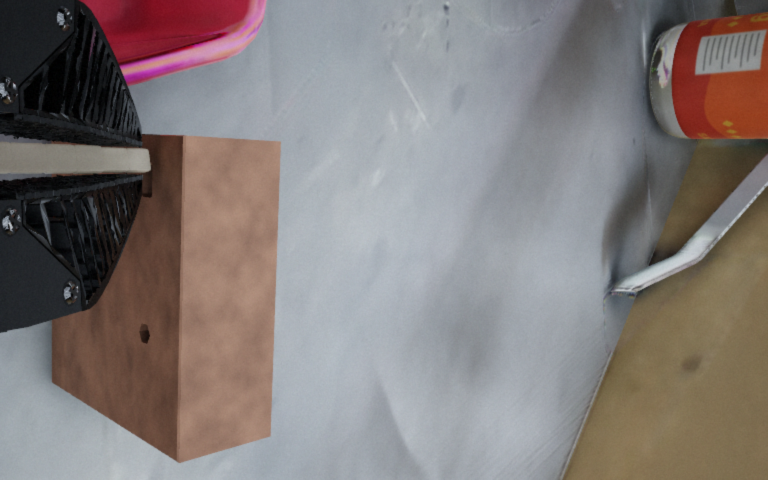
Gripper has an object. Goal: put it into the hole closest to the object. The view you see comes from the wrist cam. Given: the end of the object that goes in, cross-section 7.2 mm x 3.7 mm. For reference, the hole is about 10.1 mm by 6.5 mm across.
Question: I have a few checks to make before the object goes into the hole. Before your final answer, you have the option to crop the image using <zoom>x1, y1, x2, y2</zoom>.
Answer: <zoom>30, 80, 190, 240</zoom>
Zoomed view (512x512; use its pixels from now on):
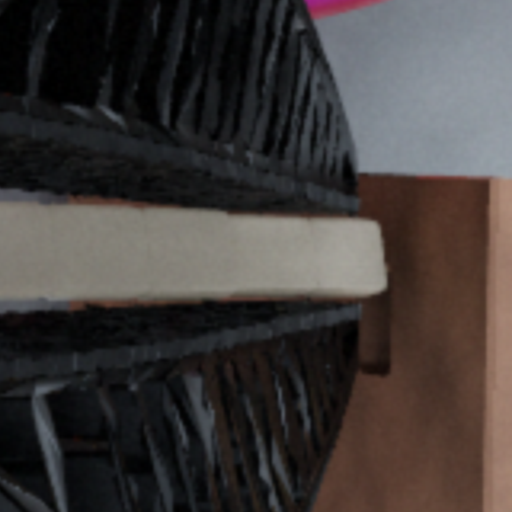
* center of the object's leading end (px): (375, 259)
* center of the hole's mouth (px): (373, 318)
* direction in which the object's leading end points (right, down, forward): [0.65, -0.06, 0.76]
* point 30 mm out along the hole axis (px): (25, 313)
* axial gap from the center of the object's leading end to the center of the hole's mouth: 1 mm
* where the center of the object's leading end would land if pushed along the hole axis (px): (388, 259)
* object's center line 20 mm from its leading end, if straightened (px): (147, 251)
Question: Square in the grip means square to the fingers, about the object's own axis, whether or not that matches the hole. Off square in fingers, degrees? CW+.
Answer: -11.6°
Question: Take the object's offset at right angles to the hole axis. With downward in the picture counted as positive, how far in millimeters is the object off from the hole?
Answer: -5 mm
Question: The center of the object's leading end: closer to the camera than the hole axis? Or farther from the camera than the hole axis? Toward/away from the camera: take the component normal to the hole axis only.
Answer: closer
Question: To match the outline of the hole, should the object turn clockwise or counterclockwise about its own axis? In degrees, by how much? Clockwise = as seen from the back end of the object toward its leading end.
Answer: 13.7 degrees clockwise
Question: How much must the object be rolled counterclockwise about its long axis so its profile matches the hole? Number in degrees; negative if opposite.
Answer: -13.7
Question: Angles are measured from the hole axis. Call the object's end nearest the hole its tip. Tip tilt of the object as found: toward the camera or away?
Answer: As found, the tip is tilted 4.2° away from the camera.
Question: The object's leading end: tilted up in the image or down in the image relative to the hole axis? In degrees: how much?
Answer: 0.7 degrees up
